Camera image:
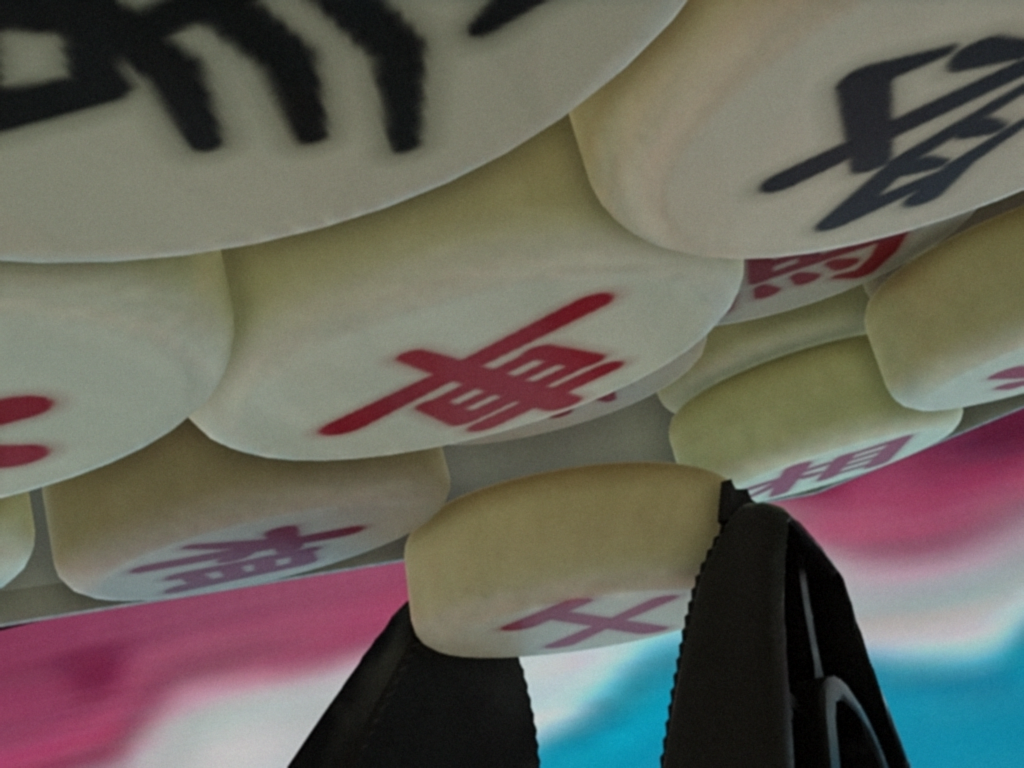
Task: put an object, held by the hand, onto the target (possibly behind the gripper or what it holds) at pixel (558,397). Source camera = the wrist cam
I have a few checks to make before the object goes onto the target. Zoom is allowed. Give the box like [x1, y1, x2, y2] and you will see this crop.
[220, 80, 850, 710]
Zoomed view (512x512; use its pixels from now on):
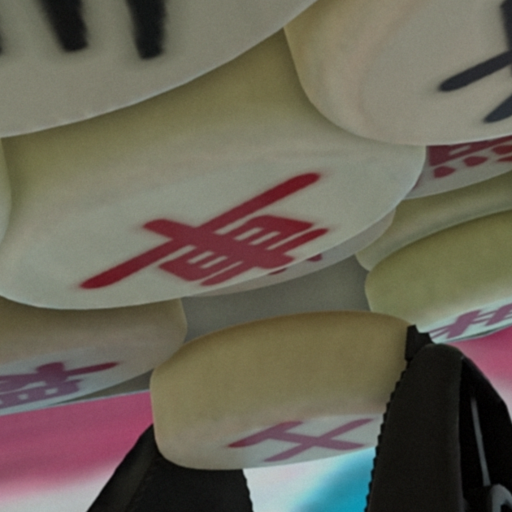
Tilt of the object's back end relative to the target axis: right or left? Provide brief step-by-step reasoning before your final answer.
Leading end at [284, 350]
10 mm back along its center line: [301, 453]
If it were straight, that would be at [313, 451]
The difference has a component of 11.5 px left
At about 10.69 px/mm, that's 11.5 / 10.69 = 1.1 mm
Its back end leans asin(1.1 / 10) = 6° that way, so its leading end points right
Answer: Left
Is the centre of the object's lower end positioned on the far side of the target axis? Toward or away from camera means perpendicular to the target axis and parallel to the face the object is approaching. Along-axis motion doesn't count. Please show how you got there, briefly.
Leading end at [284, 350], target at [275, 258]
Gap along the axis ≈ 9.8 mm
Pushed straight on, it lands at [258, 255]
Its miss has a component of 7.1 px to the near side
Scale that way ≈ 2.46 px/mm
Offset = 7.1 / 2.46 = 2.9 mm
Answer: No
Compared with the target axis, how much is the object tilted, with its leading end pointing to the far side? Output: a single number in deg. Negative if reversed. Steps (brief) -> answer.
If it were straight, the object would be seen about 81° from end-on
It's seen about 75° from end-on
Its back end leans 81 - 75 = 6° to the near side, so its leading end points to the far side
Answer: +6
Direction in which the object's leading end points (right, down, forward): [-0.14, -0.92, 0.36]
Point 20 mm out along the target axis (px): [330, 451]
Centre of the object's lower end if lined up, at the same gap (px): [301, 350]
